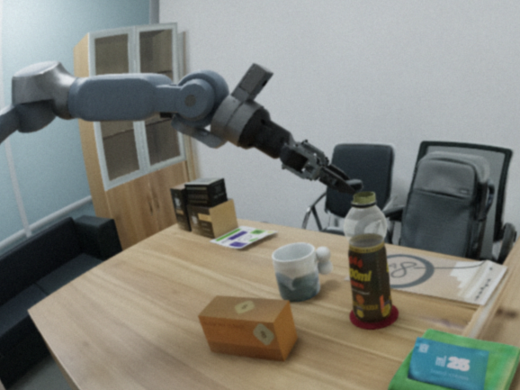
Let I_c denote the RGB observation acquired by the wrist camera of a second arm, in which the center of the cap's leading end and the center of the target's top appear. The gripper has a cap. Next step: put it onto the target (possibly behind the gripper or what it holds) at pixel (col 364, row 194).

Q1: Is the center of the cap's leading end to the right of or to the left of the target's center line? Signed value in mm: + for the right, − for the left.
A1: -22

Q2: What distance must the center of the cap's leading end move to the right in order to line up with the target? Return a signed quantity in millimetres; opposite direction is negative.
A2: 22

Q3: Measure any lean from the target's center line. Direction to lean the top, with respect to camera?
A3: Toward the camera.

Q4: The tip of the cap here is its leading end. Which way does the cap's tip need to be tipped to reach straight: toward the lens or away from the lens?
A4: Away from the lens, by 4°.

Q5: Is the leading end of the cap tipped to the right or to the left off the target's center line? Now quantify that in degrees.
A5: right, 2°
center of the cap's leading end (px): [350, 189]
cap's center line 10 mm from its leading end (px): [349, 183]
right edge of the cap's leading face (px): [363, 188]
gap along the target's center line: 9 mm
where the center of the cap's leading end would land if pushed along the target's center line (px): [350, 195]
